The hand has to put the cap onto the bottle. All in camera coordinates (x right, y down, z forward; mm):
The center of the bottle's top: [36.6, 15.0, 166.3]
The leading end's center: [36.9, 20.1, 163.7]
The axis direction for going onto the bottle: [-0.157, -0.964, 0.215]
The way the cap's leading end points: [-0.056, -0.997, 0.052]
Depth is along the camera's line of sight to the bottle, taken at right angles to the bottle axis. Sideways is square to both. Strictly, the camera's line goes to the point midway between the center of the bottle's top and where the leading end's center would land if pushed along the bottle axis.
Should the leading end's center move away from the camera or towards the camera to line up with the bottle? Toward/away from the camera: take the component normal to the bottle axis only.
away

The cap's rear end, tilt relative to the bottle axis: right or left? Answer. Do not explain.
left

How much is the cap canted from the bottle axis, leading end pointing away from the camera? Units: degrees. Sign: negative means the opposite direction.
-8.1

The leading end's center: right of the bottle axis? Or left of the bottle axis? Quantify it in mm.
0 mm
